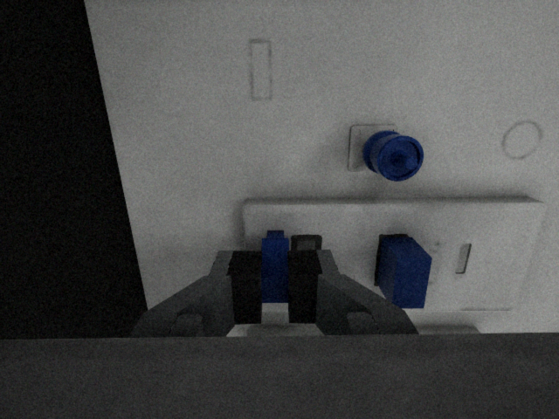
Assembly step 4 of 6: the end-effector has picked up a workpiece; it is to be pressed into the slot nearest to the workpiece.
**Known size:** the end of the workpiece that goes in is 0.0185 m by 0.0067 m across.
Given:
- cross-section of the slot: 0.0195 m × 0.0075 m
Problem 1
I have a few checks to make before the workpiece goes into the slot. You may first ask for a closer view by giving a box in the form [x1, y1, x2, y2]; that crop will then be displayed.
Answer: [190, 190, 340, 340]
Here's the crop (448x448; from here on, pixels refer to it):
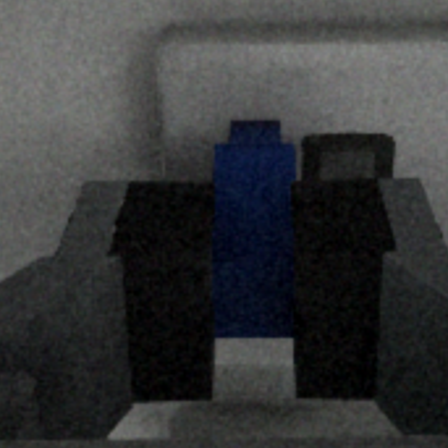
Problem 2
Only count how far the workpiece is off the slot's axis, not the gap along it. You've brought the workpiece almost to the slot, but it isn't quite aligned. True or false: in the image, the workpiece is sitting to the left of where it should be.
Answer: True
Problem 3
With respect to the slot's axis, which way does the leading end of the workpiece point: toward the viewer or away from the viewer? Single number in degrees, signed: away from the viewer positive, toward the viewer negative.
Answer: -1
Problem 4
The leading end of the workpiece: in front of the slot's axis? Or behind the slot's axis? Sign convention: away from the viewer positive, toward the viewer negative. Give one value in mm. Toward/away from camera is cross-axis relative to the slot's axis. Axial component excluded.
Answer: -5.9
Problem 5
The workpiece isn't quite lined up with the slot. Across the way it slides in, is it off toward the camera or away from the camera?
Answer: toward
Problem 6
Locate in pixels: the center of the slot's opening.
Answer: (346, 214)
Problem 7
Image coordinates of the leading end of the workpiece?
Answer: (255, 181)
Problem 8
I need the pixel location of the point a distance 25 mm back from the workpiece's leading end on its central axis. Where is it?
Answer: (253, 294)
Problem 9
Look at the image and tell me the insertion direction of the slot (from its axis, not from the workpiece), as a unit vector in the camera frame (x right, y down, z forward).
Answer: [0.01, -0.33, 0.94]
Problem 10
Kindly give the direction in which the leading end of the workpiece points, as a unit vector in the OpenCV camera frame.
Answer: [-0.01, -0.35, 0.94]
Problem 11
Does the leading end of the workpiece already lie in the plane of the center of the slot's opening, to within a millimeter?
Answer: yes
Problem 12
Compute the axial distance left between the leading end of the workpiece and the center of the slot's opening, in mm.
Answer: 0.5 mm
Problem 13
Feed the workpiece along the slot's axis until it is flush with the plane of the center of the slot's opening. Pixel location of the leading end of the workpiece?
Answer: (255, 179)
